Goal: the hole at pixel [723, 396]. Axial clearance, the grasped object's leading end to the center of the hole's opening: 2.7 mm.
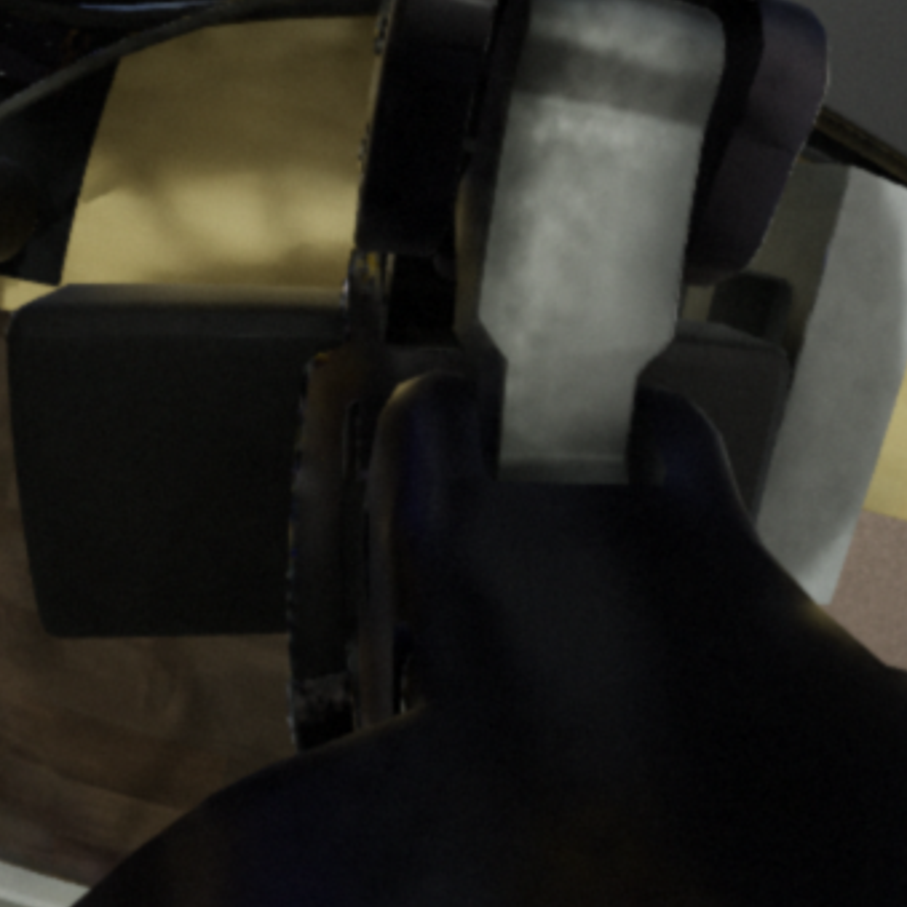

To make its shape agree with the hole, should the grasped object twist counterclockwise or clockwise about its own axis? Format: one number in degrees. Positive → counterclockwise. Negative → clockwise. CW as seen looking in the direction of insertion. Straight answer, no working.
0
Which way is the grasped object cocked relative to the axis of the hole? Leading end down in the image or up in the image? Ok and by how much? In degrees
3° up
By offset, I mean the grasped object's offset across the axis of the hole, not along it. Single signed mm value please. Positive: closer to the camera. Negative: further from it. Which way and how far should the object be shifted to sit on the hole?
-14.6
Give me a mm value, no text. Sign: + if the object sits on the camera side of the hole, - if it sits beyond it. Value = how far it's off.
14.6
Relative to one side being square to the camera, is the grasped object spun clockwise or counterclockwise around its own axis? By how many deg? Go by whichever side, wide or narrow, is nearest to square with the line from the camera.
19° clockwise
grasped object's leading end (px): (736, 463)
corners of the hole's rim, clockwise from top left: (721, 261), (797, 281), (724, 545), (663, 489)
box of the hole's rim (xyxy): [663, 261, 797, 545]
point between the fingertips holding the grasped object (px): (402, 458)
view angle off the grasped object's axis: 57°
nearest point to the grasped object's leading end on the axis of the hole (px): (714, 395)
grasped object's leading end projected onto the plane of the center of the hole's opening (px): (745, 464)
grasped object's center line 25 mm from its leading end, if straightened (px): (646, 455)
